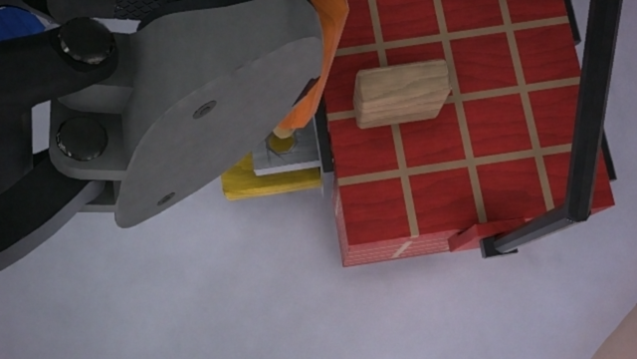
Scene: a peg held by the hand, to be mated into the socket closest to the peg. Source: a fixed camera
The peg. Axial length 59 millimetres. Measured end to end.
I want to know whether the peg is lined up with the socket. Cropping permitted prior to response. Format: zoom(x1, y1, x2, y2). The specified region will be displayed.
zoom(240, 90, 340, 190)
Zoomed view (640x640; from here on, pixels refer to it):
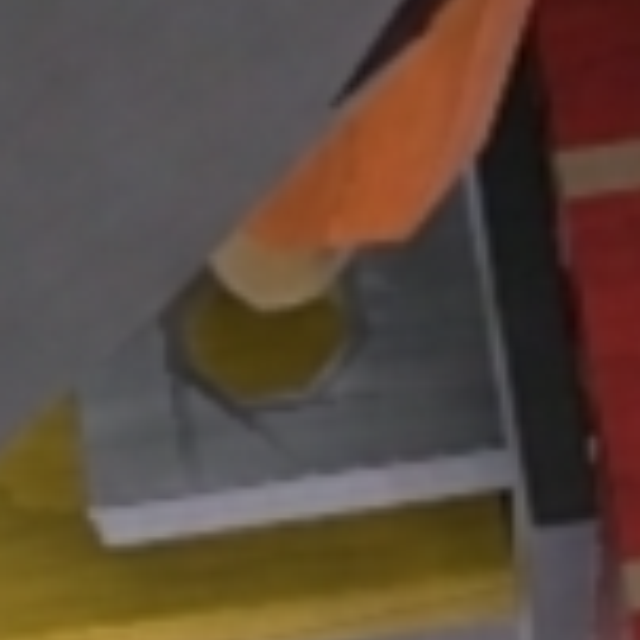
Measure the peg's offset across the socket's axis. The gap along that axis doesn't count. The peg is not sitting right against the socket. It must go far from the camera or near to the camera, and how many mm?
Far from the camera, by 1.6 mm.
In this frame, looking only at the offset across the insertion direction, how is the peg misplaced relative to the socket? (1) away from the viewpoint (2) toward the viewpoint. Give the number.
2
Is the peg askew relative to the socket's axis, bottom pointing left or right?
Left
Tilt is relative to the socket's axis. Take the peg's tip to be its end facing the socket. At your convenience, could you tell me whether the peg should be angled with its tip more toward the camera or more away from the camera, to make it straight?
Away
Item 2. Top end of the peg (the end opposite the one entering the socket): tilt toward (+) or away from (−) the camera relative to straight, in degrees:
-7°
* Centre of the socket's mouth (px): (261, 315)
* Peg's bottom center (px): (267, 275)
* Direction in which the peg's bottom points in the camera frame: [-0.16, 0.37, 0.91]
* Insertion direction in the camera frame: [0.01, 0.22, 0.98]
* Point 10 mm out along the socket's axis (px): (247, 250)
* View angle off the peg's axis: 27°
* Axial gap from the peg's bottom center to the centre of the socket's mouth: 11.2 mm
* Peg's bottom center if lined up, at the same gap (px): (245, 242)
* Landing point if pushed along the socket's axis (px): (282, 346)
